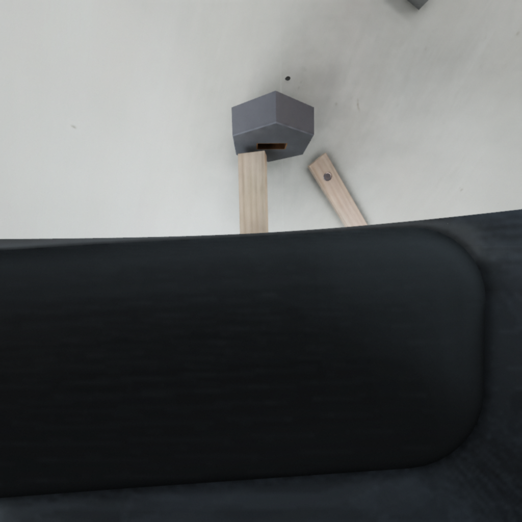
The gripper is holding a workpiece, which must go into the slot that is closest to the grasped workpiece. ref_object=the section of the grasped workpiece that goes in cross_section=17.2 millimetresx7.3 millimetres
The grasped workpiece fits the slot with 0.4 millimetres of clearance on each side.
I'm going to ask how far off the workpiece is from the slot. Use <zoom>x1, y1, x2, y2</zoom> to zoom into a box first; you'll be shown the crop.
<zoom>170, 110, 320, 260</zoom>
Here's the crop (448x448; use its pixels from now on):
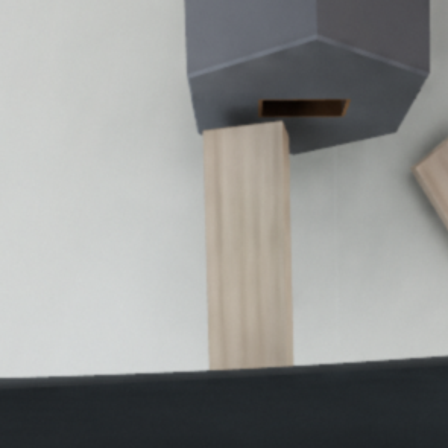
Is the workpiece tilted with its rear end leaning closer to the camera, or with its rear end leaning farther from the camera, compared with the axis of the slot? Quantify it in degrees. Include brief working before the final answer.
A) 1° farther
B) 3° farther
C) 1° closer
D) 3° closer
Leading end at (246, 132)
30 mm back along its center line: (250, 275)
If it were straight, that would be at (249, 277)
The difference has a component of 1.4 px closer to the camera
At about 0.89 px/mm, that's 1.4 / 0.89 = 1.6 mm
Its rear end leans asin(1.6 / 30) = 3° that way, so its leading end points farther from the camera
Final answer: D
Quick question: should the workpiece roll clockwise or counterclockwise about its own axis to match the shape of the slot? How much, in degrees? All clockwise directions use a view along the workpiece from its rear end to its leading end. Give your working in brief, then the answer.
Across its leading end, its midline runs from (207, 137) to (285, 127)
Matched to the slot, that would run from (205, 132) to (286, 132)
So it's rolled about 14° counterclockwise
Final answer: 14° clockwise
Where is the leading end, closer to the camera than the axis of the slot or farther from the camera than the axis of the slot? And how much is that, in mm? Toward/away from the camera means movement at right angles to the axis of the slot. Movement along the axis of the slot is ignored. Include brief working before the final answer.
Leading end at (246, 132), slot at (303, 108)
Gap along the axis ≈ 6.3 mm
Pushed straight in, it lands at (245, 101)
Its miss has a component of 9.1 px closer to the camera
Scale that way ≈ 2.11 px/mm
Offset = 9.1 / 2.11 = 4.3 mm
Final answer: 4.3 mm closer
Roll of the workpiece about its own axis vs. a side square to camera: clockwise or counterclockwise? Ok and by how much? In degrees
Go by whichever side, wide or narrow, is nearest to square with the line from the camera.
13° counterclockwise
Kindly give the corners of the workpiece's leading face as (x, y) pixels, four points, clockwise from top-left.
(202, 129), (282, 119), (289, 135), (212, 144)
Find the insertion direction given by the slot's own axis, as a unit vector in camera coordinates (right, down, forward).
[-0.02, -1.00, -0.09]
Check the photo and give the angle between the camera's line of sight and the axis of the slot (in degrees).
67
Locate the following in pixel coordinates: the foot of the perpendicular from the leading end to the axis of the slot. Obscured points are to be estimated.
(303, 138)
